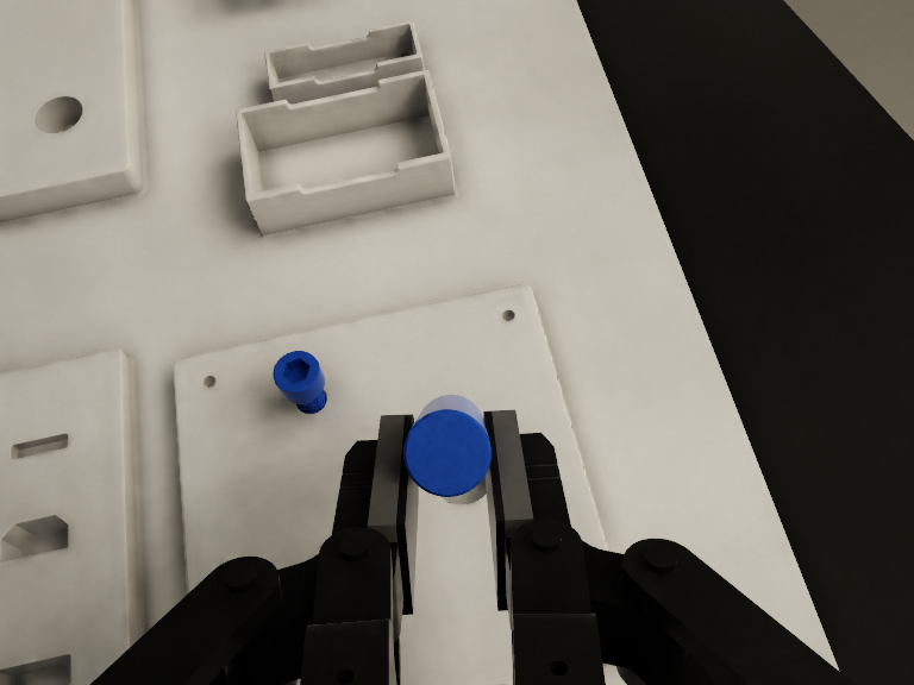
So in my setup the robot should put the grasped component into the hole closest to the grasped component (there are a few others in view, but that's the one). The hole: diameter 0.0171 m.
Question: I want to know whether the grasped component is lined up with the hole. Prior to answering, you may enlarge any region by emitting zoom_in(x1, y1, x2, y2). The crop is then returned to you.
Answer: zoom_in(170, 230, 610, 670)
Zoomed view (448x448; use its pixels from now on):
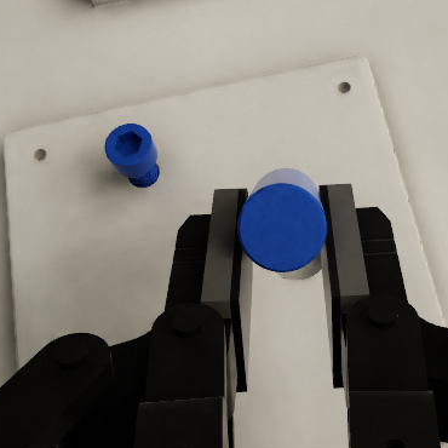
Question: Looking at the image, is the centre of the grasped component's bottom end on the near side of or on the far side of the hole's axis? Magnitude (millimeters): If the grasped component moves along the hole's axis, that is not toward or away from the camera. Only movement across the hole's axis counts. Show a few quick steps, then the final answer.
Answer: Leading end at [285, 202], hole at [296, 248]
Gap along the axis ≈ 35.9 mm
Pushed straight in, it lands at [296, 254]
Its miss has a component of 5.5 px to the near side
Scale that way ≈ 3.54 px/mm
Offset = 5.5 / 3.54 = 1.6 mm
Final answer: near side, 1.6 mm
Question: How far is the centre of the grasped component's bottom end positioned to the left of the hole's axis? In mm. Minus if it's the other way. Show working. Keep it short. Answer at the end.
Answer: Leading end at [285, 202], hole at [296, 248]
Gap along the axis ≈ 35.9 mm
Pushed straight in, it lands at [296, 254]
Its miss has a component of 1.2 px left
Scale that way ≈ 3.73 px/mm
Offset = 1.2 / 3.73 = 0.3 mm
Final answer: 0.3
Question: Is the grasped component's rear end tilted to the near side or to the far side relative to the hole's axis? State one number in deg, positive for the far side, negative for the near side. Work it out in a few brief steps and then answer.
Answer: Leading end at [285, 202]
30 mm back along its center line: [283, 216]
If it were straight, that would be at [273, 145]
The difference has a component of 63.8 px to the near side
At about 4.5 px/mm, that's 63.8 / 4.5 = 14.2 mm
Its rear end leans asin(14.2 / 30) = 28° that way, so its leading end points to the far side
Final answer: -28
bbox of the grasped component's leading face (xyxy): [251, 168, 320, 236]
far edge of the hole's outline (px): [290, 219]
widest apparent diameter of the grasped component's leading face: 69 px
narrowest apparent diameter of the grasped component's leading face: 68 px
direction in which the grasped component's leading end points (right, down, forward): [0.01, 0.00, 1.00]
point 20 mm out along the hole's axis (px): [291, 221]
